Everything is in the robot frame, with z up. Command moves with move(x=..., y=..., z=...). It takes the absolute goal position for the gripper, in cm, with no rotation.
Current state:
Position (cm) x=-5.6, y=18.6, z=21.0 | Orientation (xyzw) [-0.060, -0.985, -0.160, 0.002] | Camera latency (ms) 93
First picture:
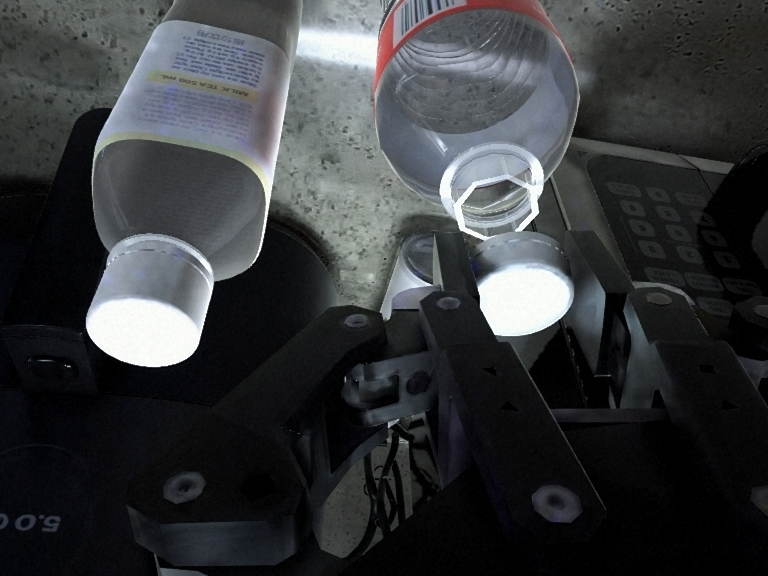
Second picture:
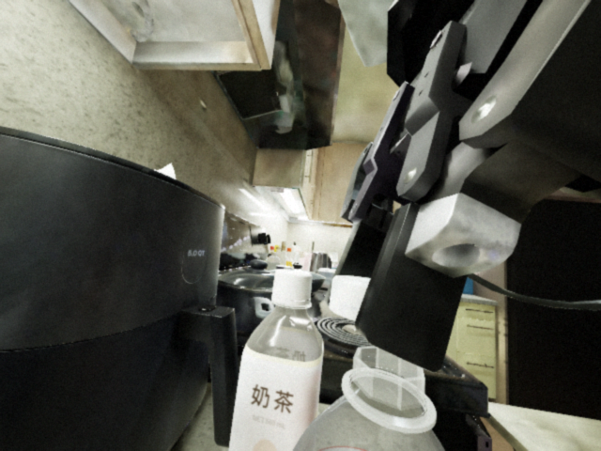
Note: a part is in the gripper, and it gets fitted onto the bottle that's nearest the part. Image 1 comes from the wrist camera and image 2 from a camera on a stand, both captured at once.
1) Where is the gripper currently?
x=-5.6, y=18.6, z=21.0
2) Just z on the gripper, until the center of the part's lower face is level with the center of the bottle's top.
move(x=-5.6, y=18.6, z=19.5)
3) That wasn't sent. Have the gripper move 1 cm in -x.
move(x=-6.6, y=18.6, z=21.0)
